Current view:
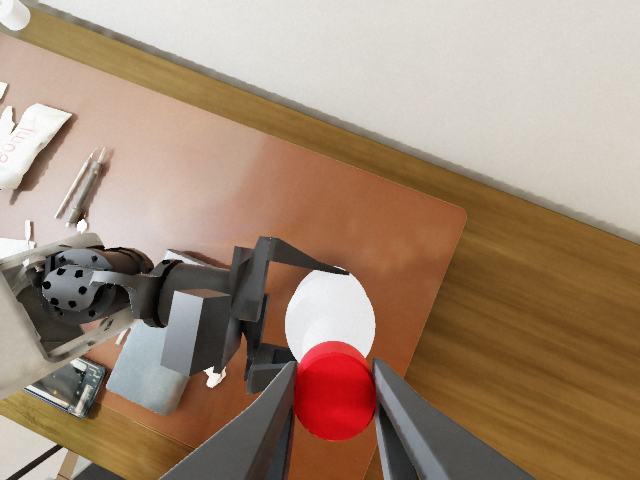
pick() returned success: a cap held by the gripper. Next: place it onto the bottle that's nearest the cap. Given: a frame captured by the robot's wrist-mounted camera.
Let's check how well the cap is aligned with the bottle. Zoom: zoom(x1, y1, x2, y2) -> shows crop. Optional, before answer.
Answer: zoom(260, 300, 420, 460)
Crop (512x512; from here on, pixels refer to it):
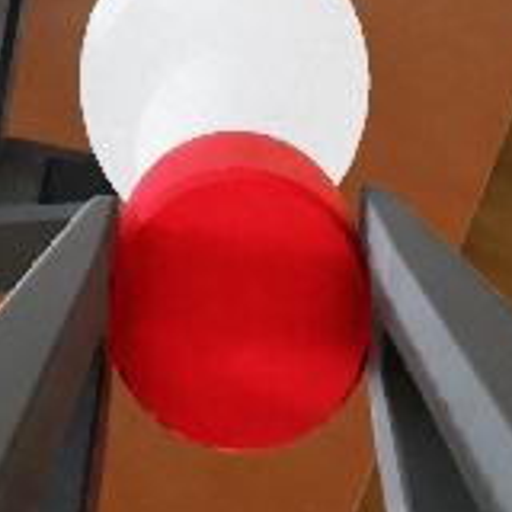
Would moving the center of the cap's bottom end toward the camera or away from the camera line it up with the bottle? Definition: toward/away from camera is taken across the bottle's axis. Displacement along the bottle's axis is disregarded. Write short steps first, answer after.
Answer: Leading end at (235, 253), bottle at (221, 208)
Gap along the axis ≈ 24.3 mm
Pushed straight on, it lands at (234, 184)
Its miss has a component of 24.4 px toward the camera
Scale that way ≈ 6.56 px/mm
Offset = 24.4 / 6.56 = 3.7 mm
Answer: Away
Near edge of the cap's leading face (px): (235, 129)
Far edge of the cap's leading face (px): (236, 380)
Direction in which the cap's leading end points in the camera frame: [0.02, 0.09, 1.00]
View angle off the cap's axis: 22°
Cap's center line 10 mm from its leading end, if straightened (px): (236, 291)
